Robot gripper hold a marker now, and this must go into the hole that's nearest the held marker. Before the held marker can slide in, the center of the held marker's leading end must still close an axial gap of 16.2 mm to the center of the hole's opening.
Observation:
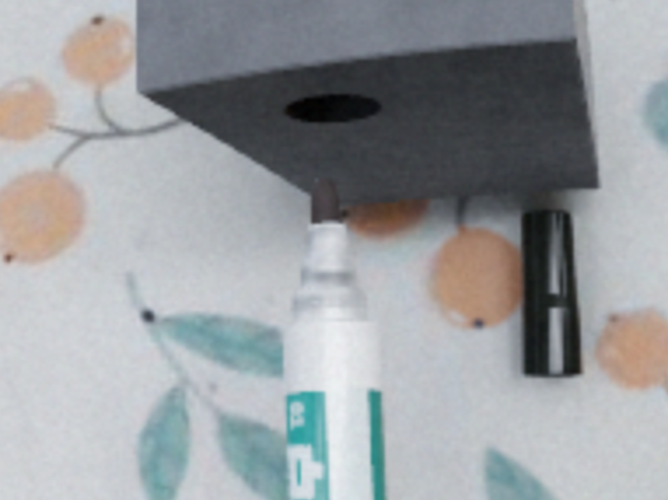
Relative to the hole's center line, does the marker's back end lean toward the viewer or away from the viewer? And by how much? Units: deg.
Toward, 2 deg
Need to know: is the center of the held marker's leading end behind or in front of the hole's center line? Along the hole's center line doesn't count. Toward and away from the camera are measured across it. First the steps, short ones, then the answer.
Leading end at (324, 179), hole at (332, 109)
Gap along the axis ≈ 16.2 mm
Pushed straight in, it lands at (321, 90)
Its miss has a component of 19.4 px toward the viewer
Scale that way ≈ 1.67 px/mm
Offset = 19.4 / 1.67 = 11.6 mm
Answer: In front
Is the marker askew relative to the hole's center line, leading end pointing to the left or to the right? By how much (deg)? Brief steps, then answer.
Leading end at (324, 179)
50 mm back along its center line: (337, 470)
If it were straight, that would be at (336, 470)
The difference has a component of 0.8 px to the right
At about 5.96 px/mm, that's 0.8 / 5.96 = 0.1 mm
Its back end leans asin(0.1 / 50) = 0° that way
Answer: 0 deg
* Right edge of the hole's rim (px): (381, 107)
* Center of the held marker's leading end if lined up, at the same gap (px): (336, 193)
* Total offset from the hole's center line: 11.7 mm
